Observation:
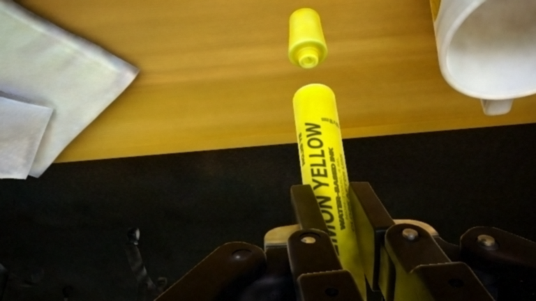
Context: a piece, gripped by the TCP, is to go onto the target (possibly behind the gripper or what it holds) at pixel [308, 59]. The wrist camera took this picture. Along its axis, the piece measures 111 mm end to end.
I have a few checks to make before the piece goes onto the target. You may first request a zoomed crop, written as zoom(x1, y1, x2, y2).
zoom(250, 40, 390, 180)
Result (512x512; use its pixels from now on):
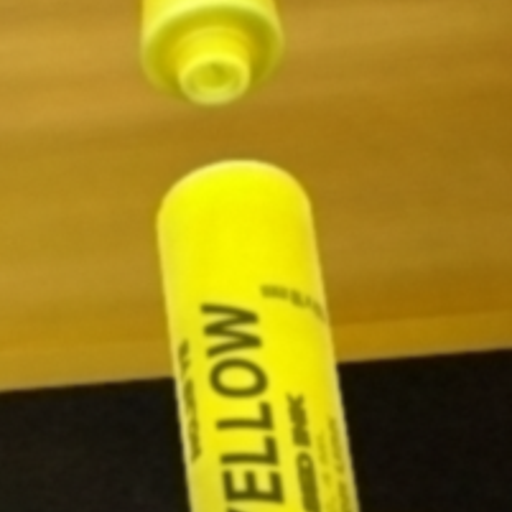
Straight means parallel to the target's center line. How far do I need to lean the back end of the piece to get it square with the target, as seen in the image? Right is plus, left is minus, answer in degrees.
-2°
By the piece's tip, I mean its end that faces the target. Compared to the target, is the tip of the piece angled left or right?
Left.
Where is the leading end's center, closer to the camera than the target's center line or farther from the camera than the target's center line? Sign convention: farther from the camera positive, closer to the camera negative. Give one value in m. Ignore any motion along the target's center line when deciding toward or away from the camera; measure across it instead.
-0.002
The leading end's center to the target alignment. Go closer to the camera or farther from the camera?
Farther
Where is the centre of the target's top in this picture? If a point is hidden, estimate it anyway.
(214, 72)
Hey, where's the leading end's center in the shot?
(231, 209)
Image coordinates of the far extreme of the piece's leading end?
(236, 258)
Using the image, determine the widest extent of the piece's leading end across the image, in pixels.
153 px
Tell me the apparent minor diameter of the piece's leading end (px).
101 px
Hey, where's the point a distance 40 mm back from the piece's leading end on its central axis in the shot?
(272, 489)
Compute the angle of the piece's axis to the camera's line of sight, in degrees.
48°
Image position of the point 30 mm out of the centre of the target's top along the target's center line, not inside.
(232, 251)
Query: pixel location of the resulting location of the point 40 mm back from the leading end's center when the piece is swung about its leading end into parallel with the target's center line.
(261, 492)
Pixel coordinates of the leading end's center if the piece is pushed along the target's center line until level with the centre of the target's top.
(216, 63)
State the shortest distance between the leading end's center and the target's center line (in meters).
0.002 m
